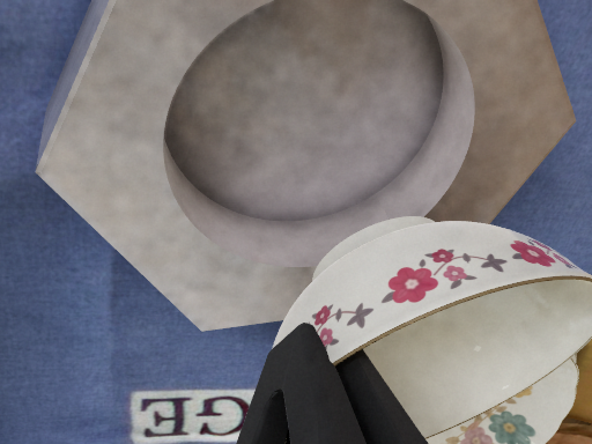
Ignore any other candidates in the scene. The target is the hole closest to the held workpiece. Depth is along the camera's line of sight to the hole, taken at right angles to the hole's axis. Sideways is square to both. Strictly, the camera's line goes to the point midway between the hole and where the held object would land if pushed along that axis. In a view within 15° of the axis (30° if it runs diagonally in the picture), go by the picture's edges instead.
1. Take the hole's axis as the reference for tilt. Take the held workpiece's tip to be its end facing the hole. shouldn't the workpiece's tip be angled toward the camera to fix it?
no

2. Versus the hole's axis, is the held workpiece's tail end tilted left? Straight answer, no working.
no

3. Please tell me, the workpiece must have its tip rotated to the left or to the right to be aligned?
To the right.

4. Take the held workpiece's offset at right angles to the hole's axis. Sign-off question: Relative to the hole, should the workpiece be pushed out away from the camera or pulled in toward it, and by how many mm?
In toward the camera, 32 mm

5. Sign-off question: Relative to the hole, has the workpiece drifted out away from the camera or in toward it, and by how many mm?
Out away from the camera, 32 mm

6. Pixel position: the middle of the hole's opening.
(324, 146)

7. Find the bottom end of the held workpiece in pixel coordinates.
(377, 260)

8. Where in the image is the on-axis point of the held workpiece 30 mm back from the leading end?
(424, 356)

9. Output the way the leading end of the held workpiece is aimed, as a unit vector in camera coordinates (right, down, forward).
[-0.33, -0.77, 0.54]

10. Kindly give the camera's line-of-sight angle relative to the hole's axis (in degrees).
34 degrees

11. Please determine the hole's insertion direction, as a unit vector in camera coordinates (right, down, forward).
[-0.20, -0.60, 0.78]

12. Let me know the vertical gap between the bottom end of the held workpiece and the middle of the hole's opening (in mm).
15 mm

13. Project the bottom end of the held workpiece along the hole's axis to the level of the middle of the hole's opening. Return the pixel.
(362, 227)
